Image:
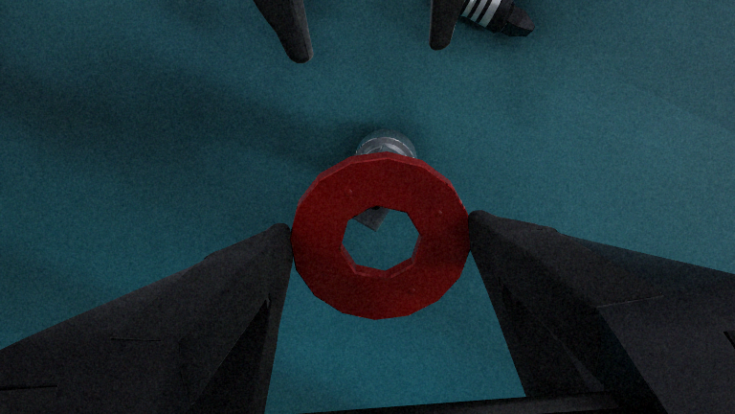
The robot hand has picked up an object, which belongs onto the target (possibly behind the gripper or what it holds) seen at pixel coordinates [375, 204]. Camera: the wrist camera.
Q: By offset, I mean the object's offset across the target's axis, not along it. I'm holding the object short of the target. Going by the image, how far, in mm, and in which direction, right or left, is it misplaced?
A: 2.9 mm, right

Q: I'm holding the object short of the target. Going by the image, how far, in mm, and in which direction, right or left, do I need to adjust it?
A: 2.9 mm, left

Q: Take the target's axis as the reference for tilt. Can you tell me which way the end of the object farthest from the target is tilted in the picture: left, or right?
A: Right

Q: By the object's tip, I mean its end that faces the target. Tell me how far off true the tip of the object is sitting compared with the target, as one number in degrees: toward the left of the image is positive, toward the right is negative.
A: 7°

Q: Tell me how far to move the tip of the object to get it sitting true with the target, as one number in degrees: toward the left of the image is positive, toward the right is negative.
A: -7°

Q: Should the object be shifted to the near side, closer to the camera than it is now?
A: Yes

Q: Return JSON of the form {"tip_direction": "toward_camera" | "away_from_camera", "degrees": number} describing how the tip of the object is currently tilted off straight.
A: {"tip_direction": "toward_camera", "degrees": 5}

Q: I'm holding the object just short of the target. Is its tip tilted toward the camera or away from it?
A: Toward the camera.
